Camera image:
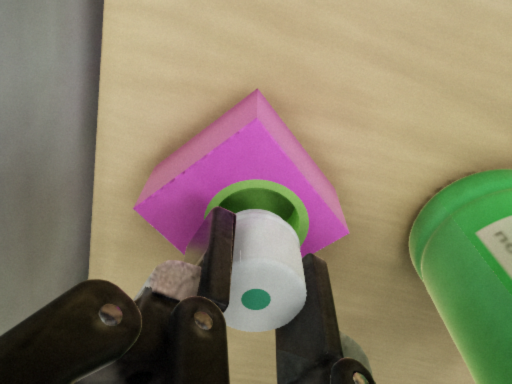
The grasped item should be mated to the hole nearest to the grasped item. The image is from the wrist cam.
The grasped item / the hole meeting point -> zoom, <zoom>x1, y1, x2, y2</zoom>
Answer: <zoom>160, 160, 330, 330</zoom>
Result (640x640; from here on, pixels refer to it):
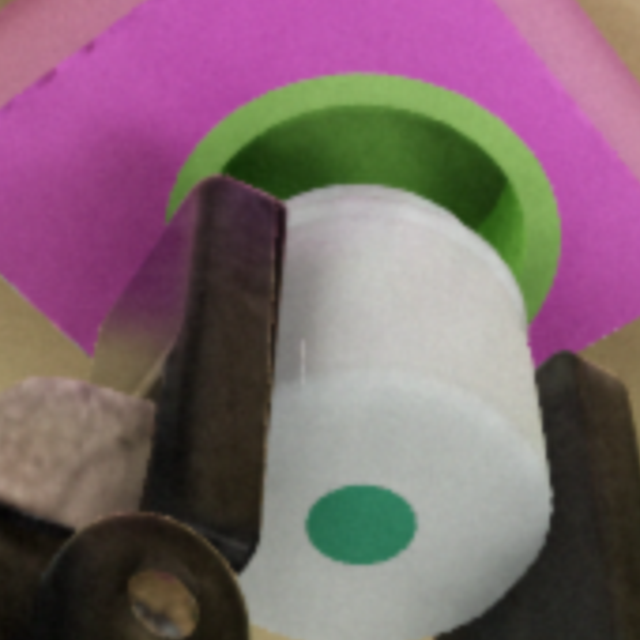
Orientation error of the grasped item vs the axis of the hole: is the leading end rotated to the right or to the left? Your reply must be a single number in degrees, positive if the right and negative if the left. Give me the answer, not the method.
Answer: -1
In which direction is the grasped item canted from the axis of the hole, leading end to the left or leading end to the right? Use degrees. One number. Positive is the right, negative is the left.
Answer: -1
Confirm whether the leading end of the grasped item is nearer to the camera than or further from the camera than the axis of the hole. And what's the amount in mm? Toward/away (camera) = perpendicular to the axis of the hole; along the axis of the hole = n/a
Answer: further, 2.3 mm
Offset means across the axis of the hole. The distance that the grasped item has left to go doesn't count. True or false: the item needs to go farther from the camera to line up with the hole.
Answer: False
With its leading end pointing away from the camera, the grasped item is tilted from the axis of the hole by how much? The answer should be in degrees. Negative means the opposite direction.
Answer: 0
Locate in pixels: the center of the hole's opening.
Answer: [362, 247]
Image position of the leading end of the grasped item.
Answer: [356, 296]
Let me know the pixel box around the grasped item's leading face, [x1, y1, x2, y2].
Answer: [220, 183, 492, 400]
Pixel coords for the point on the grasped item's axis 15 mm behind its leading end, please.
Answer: [358, 405]
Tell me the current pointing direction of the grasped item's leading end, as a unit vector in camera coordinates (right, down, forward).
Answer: [-0.02, -0.51, 0.86]
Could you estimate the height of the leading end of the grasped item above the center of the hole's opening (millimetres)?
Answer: 4.9 mm
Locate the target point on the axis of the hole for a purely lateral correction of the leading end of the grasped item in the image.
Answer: [361, 277]
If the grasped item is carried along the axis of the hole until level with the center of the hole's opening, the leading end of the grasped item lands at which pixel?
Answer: [357, 266]
